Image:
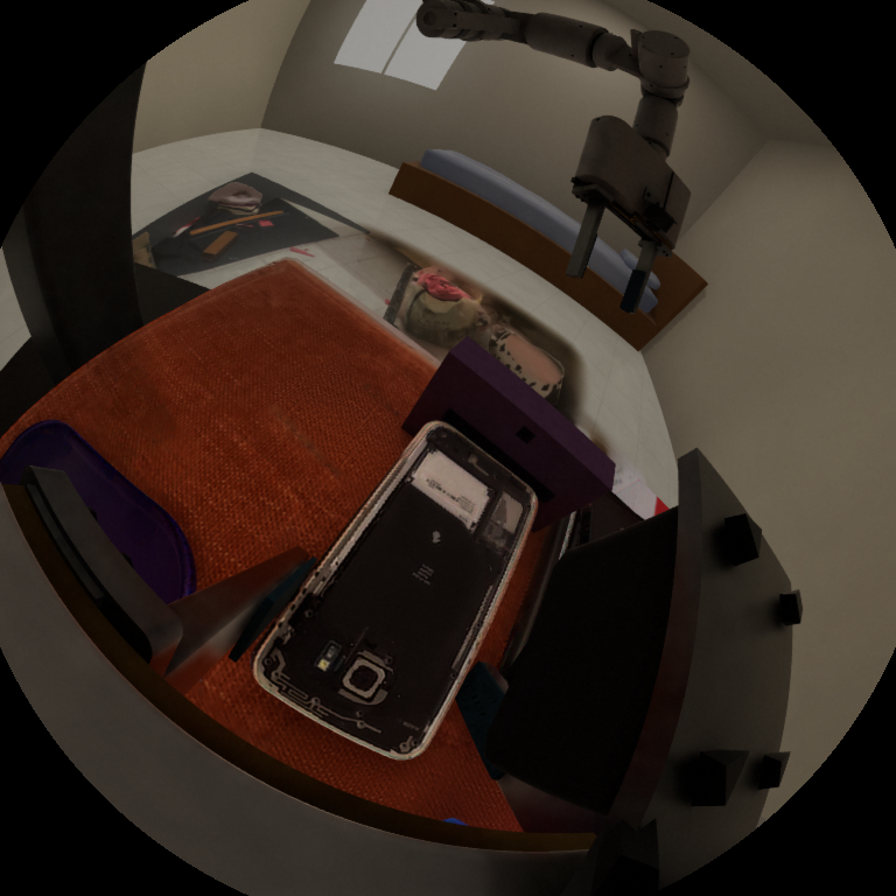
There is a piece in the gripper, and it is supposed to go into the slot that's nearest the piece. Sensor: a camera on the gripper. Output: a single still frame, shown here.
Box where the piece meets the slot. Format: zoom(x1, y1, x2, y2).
zoom(290, 380, 750, 840)
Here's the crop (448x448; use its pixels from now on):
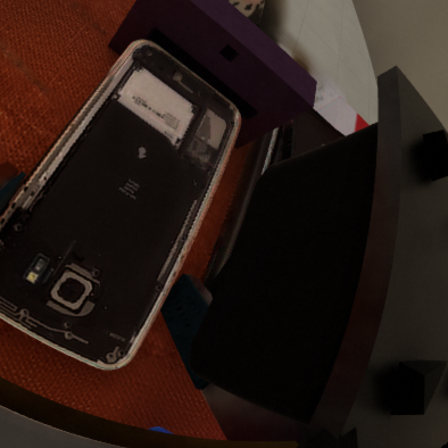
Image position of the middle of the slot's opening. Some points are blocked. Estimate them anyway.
[203, 75]
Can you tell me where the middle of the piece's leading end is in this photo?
[191, 76]
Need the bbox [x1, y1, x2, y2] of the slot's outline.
[145, 26, 259, 120]
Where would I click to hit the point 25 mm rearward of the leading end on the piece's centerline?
[173, 110]
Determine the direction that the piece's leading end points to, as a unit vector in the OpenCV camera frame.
[0.44, -0.64, 0.63]
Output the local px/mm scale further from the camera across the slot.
1.3
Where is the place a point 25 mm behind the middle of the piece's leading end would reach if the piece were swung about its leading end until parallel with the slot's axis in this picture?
[172, 109]
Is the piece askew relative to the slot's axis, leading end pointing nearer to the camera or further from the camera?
nearer
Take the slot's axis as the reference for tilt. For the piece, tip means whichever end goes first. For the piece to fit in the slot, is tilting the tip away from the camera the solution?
Yes
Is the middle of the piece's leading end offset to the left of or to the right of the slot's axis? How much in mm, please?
5.2 mm left
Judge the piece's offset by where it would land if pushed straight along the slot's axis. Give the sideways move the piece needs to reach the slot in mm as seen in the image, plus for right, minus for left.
+5.2 mm
